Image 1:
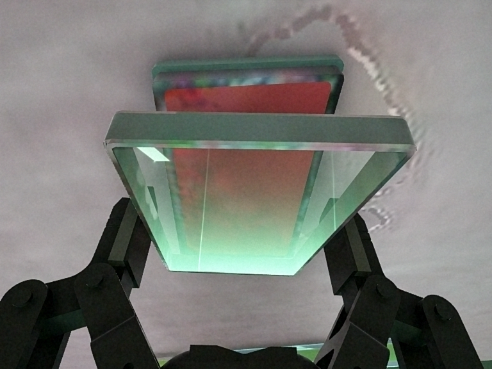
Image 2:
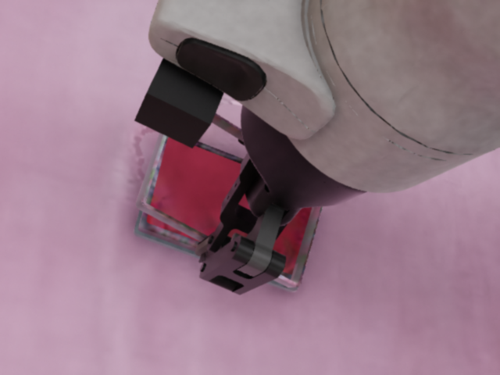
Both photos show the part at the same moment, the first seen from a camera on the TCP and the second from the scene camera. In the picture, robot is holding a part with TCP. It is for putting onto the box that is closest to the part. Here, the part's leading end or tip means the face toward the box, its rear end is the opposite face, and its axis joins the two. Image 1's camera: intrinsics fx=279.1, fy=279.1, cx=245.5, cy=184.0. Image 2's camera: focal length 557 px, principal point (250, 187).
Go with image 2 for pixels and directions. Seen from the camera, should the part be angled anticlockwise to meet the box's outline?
Yes

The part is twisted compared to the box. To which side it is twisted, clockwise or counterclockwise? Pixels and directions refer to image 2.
Clockwise

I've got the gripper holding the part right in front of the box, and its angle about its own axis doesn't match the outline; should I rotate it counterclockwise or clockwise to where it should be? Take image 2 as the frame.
Rotate it 3° counterclockwise.

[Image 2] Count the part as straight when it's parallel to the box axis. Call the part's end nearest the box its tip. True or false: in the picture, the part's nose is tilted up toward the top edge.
True

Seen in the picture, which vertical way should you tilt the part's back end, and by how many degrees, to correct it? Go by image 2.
Up, 5°

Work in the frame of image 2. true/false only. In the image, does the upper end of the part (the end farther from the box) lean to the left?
false

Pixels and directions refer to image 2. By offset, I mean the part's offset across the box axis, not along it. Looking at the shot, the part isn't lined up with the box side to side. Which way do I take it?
Right

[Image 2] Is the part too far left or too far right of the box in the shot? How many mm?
Left, 6.3 mm

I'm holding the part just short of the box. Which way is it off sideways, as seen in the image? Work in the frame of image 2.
Left.

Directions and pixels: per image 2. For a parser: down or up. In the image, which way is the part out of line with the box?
up
